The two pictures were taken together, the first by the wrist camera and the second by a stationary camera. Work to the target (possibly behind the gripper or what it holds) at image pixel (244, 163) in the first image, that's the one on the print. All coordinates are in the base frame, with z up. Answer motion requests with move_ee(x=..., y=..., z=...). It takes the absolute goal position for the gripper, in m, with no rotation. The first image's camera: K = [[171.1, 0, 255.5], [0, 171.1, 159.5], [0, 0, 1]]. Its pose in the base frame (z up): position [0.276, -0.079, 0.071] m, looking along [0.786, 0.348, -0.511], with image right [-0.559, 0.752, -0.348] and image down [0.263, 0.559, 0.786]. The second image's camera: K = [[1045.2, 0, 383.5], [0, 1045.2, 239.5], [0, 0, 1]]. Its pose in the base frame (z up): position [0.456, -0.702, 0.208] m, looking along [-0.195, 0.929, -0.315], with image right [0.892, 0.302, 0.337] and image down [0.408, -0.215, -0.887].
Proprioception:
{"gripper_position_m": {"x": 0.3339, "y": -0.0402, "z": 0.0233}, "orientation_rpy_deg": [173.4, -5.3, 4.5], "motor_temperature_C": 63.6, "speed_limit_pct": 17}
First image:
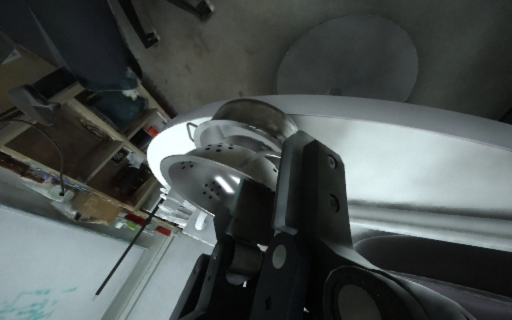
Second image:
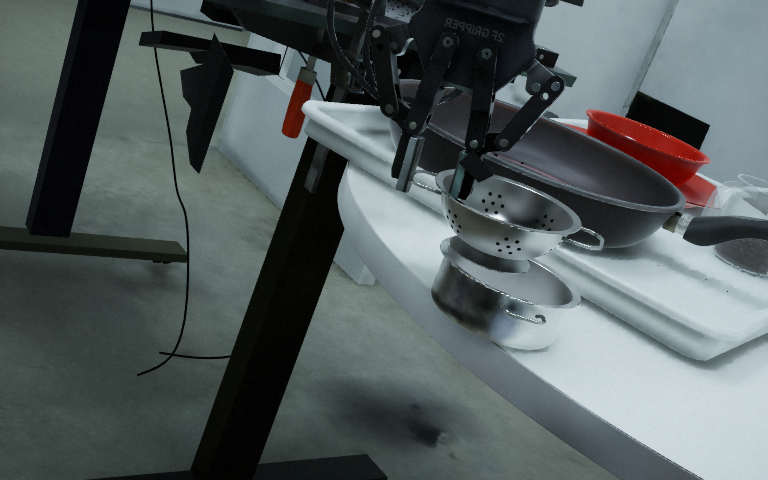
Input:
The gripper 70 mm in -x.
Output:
move_ee(x=0.2639, y=-0.0402, z=0.0233)
